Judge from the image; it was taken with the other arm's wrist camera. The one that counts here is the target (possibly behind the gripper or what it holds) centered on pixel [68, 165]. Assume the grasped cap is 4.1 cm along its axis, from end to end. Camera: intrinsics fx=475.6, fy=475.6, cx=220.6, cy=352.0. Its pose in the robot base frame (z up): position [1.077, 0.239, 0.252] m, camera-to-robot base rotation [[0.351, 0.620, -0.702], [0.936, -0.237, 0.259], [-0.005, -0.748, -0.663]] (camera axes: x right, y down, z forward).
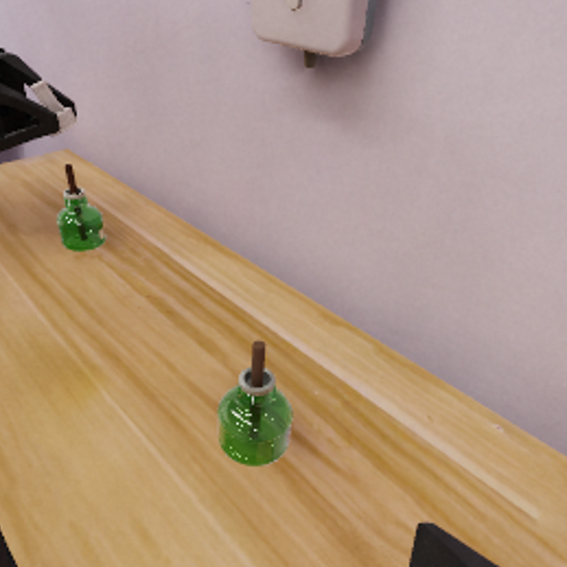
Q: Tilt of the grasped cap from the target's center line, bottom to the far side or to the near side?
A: near side

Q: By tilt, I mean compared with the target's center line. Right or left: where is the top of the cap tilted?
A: left

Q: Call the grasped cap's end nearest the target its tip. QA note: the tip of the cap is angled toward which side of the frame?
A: Right

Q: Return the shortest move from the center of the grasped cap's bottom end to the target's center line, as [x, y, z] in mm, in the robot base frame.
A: [4.6, -4.1, 0.0]

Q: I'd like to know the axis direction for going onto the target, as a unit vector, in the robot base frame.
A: [0.00, 0.00, -1.00]

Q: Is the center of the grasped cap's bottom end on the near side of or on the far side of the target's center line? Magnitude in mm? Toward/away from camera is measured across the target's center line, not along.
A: Unclear from this view: probably between 12 mm to the near side and 12 mm to the far side. A closer look or another angle would help.

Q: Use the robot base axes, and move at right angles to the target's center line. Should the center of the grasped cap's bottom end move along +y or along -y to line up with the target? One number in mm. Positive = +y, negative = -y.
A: -4

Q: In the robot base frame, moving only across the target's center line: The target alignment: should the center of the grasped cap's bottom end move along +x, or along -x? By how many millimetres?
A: Unclear from this view: probably between 5 mm -x and 20 mm +x. I'd look again from closer, or from another side.
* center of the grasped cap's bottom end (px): (64, 129)
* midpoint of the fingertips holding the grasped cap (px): (66, 116)
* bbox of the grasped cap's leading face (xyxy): [50, 121, 78, 137]
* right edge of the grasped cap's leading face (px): (78, 121)
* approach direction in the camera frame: [0.01, 0.75, 0.66]
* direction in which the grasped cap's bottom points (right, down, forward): [0.39, 0.71, 0.58]
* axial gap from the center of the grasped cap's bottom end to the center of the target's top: 31 mm
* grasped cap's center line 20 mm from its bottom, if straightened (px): (59, 105)
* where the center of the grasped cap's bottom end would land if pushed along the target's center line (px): (71, 163)
